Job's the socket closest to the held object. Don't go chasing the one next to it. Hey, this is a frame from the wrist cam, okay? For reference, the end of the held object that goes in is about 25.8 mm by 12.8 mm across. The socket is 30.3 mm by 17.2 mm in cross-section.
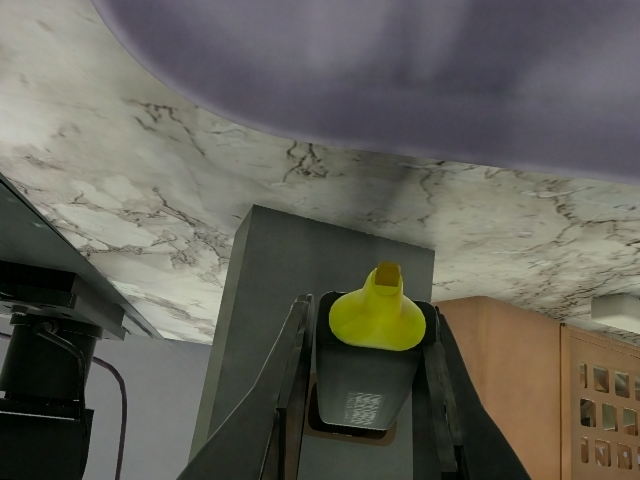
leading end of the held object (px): x=356, y=410
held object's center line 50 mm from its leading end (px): x=368, y=358
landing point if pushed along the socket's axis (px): x=349, y=409
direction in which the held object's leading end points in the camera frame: [-0.01, 0.54, 0.84]
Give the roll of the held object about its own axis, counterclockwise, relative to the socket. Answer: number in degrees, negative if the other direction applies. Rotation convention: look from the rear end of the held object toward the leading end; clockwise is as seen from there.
-1
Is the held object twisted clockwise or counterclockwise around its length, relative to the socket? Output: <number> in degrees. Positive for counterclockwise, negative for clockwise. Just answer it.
-1
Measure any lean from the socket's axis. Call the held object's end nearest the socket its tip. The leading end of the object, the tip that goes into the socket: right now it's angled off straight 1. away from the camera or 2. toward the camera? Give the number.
1
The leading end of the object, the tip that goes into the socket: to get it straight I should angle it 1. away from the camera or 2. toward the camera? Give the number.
2
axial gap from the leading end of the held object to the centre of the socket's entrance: 0.0060 m
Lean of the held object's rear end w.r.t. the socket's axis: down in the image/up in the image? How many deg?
up, 16°
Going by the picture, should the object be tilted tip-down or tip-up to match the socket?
tip-up
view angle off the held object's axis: 16°
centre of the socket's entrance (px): x=349, y=409
